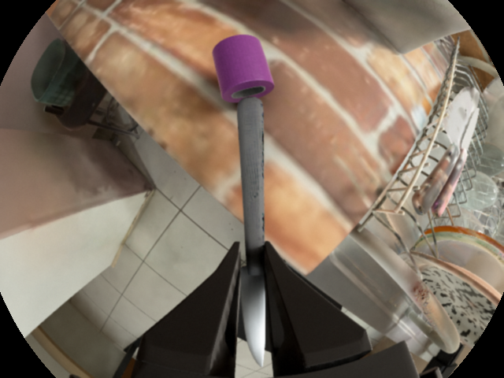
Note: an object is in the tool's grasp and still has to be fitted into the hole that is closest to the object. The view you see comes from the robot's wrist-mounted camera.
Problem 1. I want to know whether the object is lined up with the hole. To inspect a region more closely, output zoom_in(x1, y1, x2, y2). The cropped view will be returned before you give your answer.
zoom_in(180, 40, 320, 180)
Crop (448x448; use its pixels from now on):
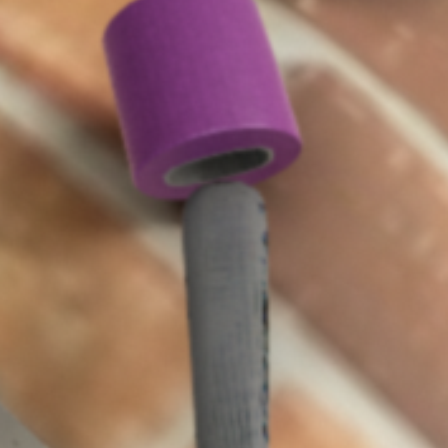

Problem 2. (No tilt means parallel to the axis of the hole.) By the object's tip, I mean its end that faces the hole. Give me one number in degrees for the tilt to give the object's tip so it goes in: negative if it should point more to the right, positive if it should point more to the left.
+11°

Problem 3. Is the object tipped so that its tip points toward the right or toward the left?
Its tip points toward the right.

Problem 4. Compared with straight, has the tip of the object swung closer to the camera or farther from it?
farther

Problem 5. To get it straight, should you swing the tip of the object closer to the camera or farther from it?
closer
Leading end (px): (223, 185)
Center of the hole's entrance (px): (219, 167)
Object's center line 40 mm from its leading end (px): (230, 399)
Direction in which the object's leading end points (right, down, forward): [-0.03, -1.00, 0.00]
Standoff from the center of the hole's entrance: 4.1 mm
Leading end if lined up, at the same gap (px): (224, 186)
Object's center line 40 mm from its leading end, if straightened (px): (275, 395)
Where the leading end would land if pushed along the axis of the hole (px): (218, 166)
